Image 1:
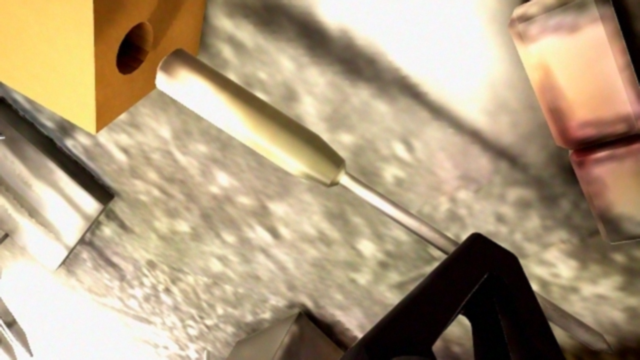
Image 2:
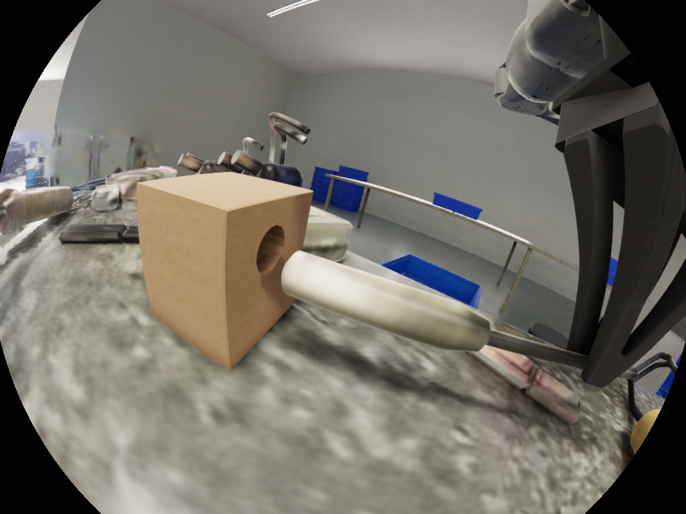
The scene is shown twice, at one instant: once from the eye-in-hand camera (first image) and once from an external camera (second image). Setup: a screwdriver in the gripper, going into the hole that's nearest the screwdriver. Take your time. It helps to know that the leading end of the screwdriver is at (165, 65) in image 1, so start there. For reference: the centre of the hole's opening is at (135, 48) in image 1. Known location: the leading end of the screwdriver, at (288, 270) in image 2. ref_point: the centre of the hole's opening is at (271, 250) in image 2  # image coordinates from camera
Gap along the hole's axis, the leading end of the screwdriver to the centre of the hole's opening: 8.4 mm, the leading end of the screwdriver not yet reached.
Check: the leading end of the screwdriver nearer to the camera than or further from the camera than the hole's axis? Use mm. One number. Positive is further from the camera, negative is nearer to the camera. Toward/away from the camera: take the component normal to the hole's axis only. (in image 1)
4.1
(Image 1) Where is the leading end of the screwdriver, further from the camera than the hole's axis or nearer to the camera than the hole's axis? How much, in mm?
further, 4.1 mm
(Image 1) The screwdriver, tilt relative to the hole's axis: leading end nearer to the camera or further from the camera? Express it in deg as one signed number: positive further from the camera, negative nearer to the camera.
0
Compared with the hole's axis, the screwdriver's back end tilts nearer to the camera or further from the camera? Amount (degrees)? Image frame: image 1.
0 degrees
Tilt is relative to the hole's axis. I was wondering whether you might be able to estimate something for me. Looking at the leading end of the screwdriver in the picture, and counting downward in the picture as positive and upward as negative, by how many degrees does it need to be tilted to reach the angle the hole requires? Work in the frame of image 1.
+4°
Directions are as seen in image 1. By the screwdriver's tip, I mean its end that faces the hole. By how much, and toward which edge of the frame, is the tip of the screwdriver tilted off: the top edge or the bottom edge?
4° toward the top edge
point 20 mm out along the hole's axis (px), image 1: (193, 81)
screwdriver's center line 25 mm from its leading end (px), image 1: (234, 109)
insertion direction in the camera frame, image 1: [-0.87, -0.49, 0.08]
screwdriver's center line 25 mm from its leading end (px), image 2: (365, 297)
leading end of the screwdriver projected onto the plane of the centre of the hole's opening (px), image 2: (265, 261)
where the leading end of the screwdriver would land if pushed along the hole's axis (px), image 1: (141, 52)
